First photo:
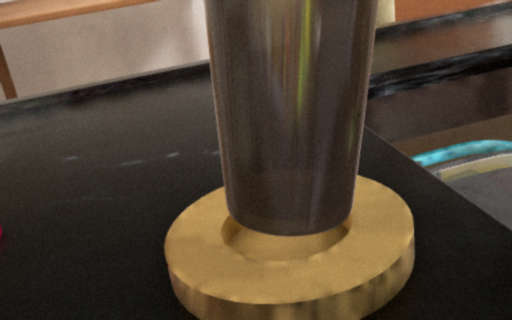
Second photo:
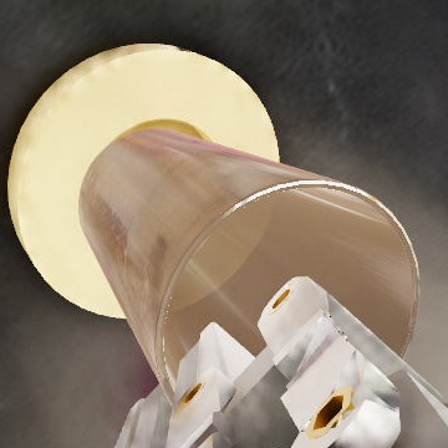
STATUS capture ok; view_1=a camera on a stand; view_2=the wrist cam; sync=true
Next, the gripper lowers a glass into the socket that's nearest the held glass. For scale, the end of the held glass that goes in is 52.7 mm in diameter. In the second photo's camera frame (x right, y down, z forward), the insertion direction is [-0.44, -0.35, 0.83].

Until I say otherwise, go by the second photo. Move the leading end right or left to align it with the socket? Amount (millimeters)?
5.3 mm right
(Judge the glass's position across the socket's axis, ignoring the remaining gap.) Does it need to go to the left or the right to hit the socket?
right
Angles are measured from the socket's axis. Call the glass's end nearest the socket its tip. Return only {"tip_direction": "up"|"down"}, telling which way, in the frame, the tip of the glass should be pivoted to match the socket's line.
{"tip_direction": "up"}
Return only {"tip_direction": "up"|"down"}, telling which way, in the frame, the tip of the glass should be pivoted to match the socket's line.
{"tip_direction": "up"}
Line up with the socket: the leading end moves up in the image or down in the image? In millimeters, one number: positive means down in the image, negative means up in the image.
-0.7
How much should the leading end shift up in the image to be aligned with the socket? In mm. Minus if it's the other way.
0.7
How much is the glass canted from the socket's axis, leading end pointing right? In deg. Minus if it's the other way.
5
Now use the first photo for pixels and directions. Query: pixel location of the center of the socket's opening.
(285, 222)
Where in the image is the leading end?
(289, 207)
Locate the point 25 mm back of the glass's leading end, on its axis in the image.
(289, 151)
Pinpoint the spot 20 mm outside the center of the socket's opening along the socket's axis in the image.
(280, 178)
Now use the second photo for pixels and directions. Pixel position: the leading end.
(149, 200)
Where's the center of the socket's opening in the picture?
(158, 192)
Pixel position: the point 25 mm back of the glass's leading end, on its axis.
(172, 219)
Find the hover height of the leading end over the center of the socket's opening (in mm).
4.1
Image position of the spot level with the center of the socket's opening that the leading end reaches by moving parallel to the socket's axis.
(145, 196)
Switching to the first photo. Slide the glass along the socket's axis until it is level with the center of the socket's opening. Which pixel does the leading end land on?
(290, 215)
